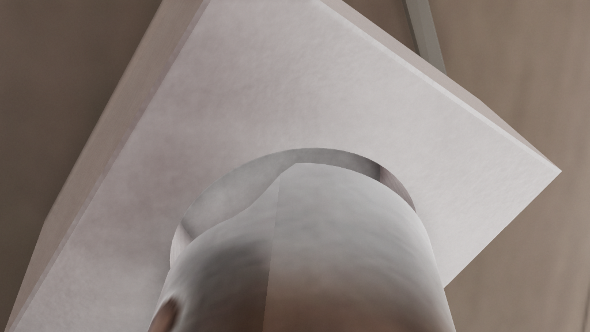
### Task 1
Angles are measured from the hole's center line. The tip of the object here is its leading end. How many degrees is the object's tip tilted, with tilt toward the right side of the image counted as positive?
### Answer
12.3°
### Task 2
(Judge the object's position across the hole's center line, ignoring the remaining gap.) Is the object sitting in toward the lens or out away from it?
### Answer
in
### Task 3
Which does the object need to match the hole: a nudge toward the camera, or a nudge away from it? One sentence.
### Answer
It needs a nudge away from the camera.
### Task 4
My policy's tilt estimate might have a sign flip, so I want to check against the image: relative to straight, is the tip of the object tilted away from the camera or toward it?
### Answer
The tip is tilted away from the camera.
